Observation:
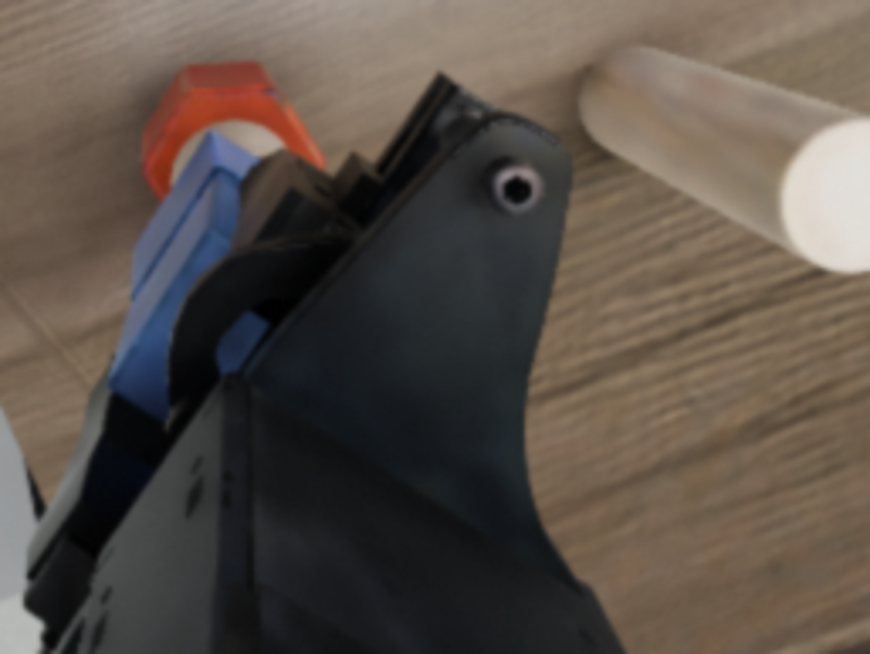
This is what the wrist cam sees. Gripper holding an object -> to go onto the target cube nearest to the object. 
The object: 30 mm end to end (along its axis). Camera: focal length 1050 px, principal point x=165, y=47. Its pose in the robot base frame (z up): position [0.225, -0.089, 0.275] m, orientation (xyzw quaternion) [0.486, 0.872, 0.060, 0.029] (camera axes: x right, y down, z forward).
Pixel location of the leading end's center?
x=241, y=289
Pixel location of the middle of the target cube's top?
x=240, y=273
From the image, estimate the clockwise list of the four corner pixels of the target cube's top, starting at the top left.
x=217, y=161, x=355, y=244, x=262, y=383, x=126, y=303
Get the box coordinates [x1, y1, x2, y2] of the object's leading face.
[125, 174, 360, 401]
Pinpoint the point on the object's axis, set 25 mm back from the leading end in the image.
x=241, y=348
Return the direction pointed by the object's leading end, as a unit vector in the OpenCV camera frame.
[0.07, -0.12, 0.99]
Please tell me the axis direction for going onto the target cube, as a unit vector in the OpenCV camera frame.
[-0.01, -0.13, 0.99]
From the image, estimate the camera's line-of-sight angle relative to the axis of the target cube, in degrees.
20°
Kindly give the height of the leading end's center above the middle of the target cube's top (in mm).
3.1 mm
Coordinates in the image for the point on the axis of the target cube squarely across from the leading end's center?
x=242, y=280
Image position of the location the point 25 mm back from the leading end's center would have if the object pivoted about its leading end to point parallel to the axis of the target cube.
x=254, y=350
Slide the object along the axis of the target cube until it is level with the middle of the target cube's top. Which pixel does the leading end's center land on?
x=239, y=282
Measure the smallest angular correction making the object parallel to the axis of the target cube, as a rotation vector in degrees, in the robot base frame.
[-4, -2, 0]
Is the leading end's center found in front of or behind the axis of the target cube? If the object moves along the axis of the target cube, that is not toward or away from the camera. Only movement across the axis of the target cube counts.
Behind
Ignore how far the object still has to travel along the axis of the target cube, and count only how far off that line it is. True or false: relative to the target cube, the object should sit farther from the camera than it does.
False
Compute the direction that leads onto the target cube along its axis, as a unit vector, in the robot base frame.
[0.00, 0.00, -1.00]
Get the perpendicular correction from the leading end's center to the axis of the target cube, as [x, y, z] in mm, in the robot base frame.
[-1.4, -0.7, 0.0]
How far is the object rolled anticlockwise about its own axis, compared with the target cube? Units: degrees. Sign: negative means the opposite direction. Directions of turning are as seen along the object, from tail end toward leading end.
0
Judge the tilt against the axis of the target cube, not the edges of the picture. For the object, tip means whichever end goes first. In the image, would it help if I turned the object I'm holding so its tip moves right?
No
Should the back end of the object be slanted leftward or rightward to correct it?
It should be slanted rightward.
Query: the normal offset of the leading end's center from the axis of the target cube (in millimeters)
1.6 mm
